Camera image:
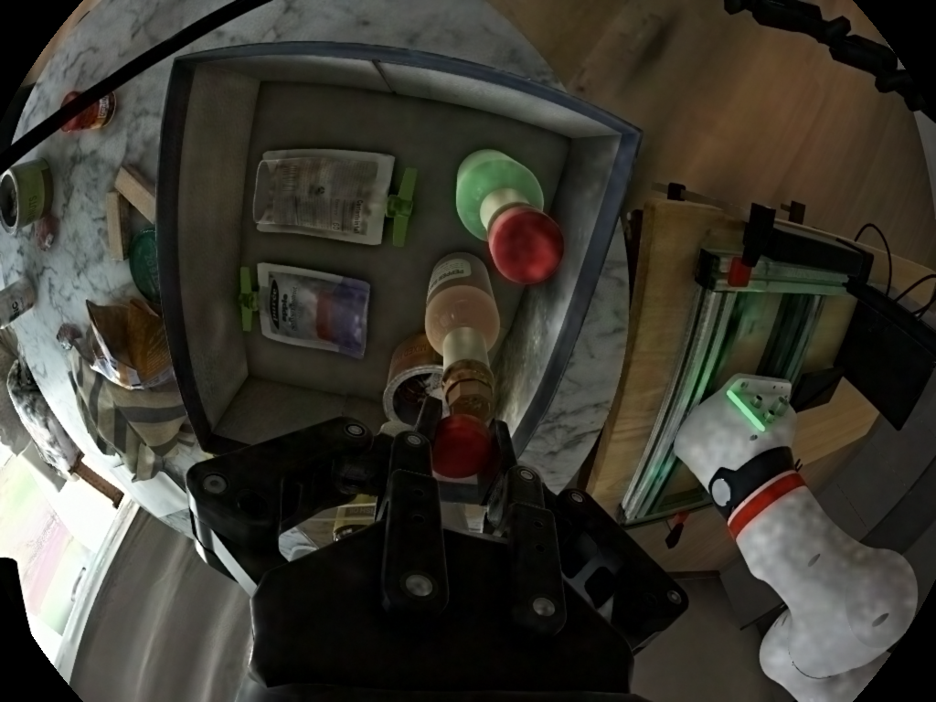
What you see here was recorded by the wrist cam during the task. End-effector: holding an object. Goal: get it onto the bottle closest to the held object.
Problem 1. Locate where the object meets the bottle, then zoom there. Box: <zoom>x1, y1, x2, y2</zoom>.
<zoom>400, 360, 520, 480</zoom>
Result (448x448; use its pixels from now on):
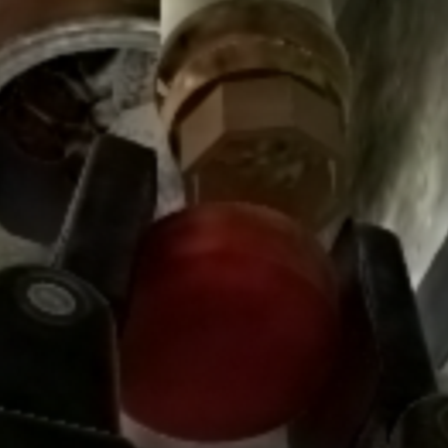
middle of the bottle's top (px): (266, 191)
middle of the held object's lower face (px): (221, 295)
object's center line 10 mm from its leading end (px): (223, 342)
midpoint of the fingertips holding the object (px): (222, 249)
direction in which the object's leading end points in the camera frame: [-0.05, -0.27, 0.96]
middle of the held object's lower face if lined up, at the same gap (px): (276, 289)
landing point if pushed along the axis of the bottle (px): (216, 196)
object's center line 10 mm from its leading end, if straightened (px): (224, 361)
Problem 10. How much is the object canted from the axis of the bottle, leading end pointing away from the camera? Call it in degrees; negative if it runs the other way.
16
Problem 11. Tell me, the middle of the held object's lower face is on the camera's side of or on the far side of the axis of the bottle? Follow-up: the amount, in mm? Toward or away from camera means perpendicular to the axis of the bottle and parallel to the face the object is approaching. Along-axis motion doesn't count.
far side, 0.2 mm
